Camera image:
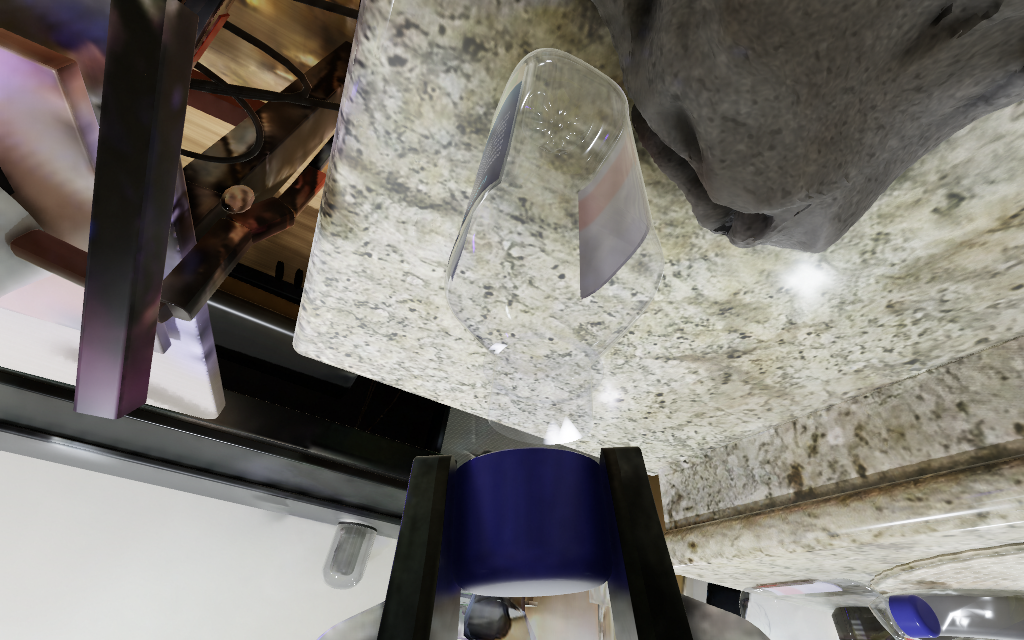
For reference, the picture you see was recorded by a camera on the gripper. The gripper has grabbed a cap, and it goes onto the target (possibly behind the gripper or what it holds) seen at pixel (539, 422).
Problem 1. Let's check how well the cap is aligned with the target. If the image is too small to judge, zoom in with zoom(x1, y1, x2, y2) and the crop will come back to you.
zoom(340, 270, 710, 640)
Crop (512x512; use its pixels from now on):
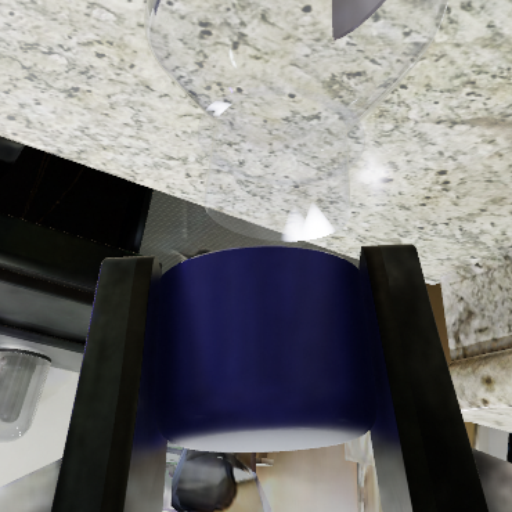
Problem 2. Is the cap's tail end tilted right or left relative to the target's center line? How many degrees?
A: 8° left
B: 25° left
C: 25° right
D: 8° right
D
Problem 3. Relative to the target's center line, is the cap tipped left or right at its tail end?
Right
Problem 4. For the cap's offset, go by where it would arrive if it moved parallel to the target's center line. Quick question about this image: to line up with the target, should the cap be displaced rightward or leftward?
It should be displaced rightward.
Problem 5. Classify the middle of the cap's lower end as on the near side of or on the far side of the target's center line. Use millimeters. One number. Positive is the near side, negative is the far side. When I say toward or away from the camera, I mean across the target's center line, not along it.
2.5
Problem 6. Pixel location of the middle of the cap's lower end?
(259, 285)
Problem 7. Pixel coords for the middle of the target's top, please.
(276, 210)
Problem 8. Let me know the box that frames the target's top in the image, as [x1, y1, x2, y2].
[203, 172, 350, 241]
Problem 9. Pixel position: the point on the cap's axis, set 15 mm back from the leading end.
(265, 397)
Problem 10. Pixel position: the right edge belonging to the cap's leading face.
(360, 281)
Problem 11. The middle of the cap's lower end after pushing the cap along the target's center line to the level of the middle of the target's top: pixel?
(265, 203)
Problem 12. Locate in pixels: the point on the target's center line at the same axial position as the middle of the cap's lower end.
(270, 291)
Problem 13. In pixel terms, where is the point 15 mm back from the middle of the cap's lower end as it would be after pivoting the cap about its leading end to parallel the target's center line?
(250, 396)
